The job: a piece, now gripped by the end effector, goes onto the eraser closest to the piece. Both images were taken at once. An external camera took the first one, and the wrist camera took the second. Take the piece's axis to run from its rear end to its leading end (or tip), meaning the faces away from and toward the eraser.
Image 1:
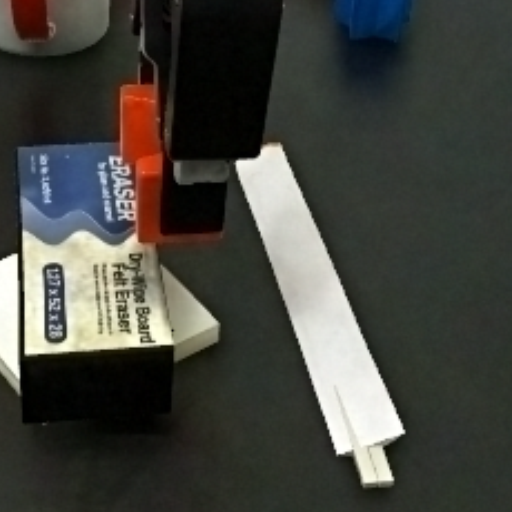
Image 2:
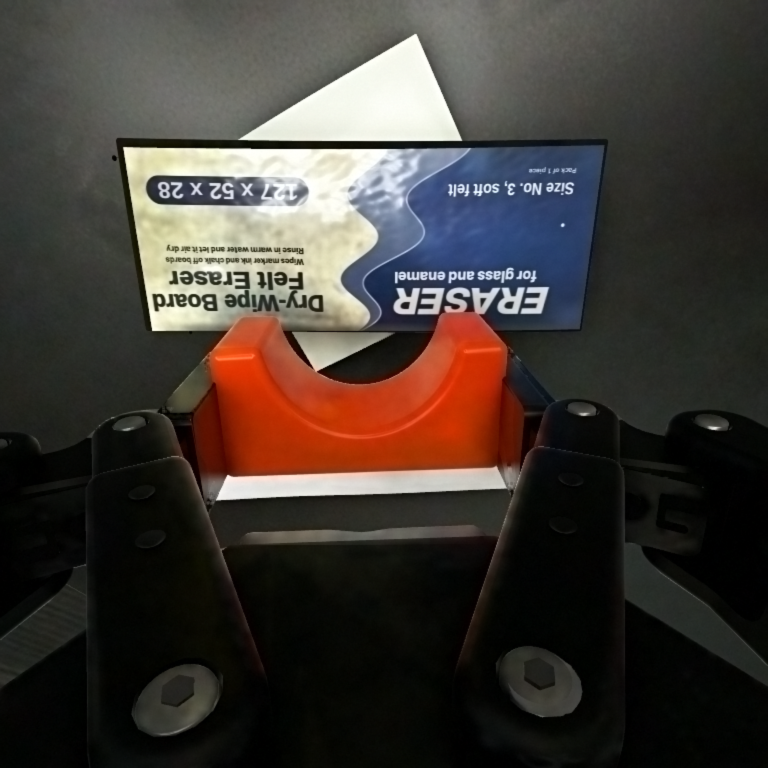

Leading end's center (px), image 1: (168, 193)
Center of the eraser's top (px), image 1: (86, 236)
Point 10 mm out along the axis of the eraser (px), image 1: (86, 215)
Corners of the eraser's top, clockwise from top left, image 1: (14, 146), (138, 139), (178, 351), (18, 363)
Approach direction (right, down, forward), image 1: [-0.02, 0.81, 0.59]
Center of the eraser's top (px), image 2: (362, 242)
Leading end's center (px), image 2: (361, 367)
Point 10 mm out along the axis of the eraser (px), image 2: (362, 246)
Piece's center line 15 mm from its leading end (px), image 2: (361, 389)
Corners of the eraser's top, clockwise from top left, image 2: (109, 138), (608, 140), (581, 332), (141, 334)
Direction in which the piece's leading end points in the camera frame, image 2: [-0.05, -0.36, 0.93]
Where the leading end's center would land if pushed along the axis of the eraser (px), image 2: (361, 348)
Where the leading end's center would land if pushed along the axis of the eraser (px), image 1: (167, 232)
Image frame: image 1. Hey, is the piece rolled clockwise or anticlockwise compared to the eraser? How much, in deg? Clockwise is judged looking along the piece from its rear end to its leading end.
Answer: 0.8° anticlockwise
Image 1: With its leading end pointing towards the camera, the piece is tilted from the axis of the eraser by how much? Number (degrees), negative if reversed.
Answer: 1.2
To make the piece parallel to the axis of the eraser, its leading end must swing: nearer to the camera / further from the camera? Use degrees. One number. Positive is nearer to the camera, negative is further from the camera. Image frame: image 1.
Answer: -1.2
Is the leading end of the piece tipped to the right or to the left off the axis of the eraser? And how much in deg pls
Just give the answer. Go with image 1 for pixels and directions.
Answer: 0.6° left
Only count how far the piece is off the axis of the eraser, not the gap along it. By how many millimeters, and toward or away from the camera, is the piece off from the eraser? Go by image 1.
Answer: 2.1 mm away from the camera.
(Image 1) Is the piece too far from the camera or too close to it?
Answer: Too far from the camera, by 2.1 mm.
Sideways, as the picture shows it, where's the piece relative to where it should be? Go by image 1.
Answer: Too far right
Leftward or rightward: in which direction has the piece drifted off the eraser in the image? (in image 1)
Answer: Rightward
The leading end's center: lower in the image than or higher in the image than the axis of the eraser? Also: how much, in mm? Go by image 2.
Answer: 30.0 mm lower
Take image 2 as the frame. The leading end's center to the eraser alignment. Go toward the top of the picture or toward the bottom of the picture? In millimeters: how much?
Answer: 30.0 mm up
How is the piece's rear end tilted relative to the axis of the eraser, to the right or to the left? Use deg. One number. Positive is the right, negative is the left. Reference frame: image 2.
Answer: 1.2
